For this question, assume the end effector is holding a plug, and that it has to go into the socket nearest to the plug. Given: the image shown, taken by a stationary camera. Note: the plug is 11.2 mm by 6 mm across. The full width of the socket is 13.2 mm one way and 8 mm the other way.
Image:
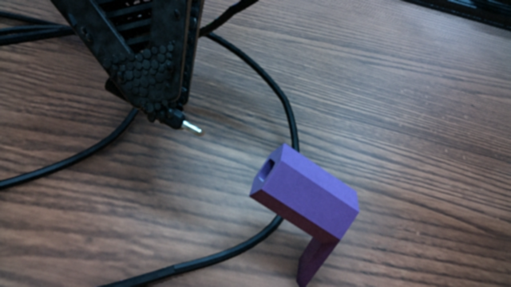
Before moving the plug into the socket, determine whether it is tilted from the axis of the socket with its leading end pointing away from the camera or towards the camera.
towards
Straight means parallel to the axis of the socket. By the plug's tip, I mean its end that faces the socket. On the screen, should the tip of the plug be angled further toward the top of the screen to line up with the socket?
No
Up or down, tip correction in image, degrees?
Down 4°
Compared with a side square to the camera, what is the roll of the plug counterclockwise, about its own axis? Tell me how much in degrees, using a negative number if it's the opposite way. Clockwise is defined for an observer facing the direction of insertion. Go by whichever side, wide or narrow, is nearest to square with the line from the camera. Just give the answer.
-3
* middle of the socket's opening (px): (266, 169)
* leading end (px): (203, 134)
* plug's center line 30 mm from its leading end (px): (124, 90)
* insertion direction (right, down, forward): [0.82, 0.55, 0.16]
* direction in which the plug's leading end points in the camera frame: [0.87, 0.49, 0.04]
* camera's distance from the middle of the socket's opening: 12.2 cm
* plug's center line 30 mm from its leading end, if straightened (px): (125, 83)
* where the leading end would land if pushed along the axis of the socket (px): (264, 174)
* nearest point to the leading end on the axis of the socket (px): (206, 130)
